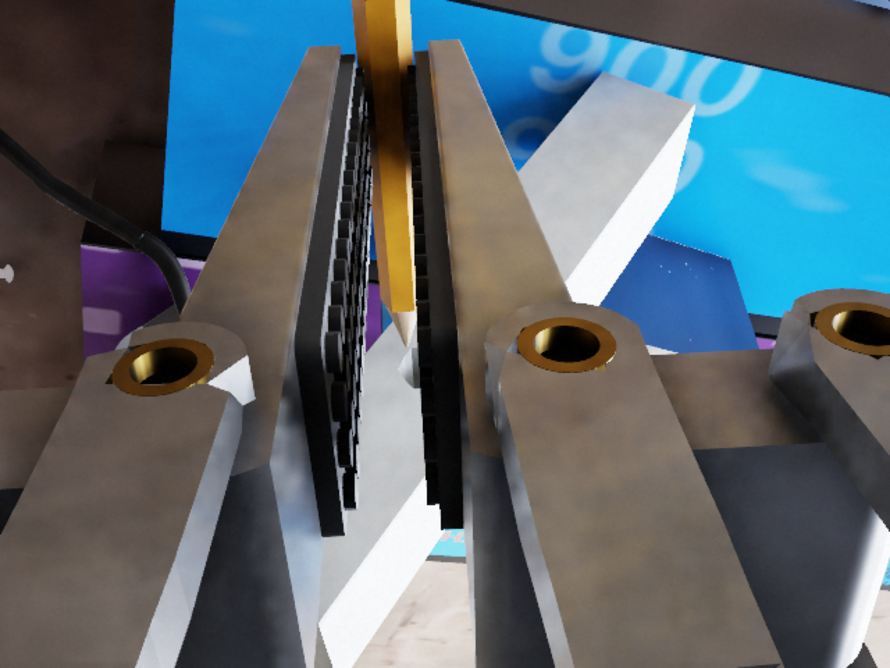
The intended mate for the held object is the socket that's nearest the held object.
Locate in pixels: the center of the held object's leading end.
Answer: (406, 346)
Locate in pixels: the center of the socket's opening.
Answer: (426, 367)
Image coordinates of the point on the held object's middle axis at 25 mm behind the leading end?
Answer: (398, 240)
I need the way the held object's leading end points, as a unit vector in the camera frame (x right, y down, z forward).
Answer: [0.02, 0.69, 0.72]
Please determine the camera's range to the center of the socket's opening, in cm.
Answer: 16.8 cm
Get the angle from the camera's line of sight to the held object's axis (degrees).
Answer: 43
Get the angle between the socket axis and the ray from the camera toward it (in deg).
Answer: 35
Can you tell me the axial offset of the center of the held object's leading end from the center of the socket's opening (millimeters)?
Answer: 2.1
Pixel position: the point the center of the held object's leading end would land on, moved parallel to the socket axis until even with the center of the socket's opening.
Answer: (407, 352)
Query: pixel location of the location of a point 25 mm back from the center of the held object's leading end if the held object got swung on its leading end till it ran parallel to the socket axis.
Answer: (399, 253)
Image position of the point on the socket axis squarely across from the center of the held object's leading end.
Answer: (426, 360)
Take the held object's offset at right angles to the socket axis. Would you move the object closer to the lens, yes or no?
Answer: Yes
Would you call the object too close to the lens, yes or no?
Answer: No
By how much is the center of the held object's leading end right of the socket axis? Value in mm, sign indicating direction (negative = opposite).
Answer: -3.4
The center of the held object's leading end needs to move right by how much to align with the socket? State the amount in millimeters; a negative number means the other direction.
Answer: +3.4
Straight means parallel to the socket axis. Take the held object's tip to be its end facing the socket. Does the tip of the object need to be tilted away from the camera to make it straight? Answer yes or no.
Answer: yes
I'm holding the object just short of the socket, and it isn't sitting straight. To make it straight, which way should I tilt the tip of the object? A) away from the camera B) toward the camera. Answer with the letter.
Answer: A
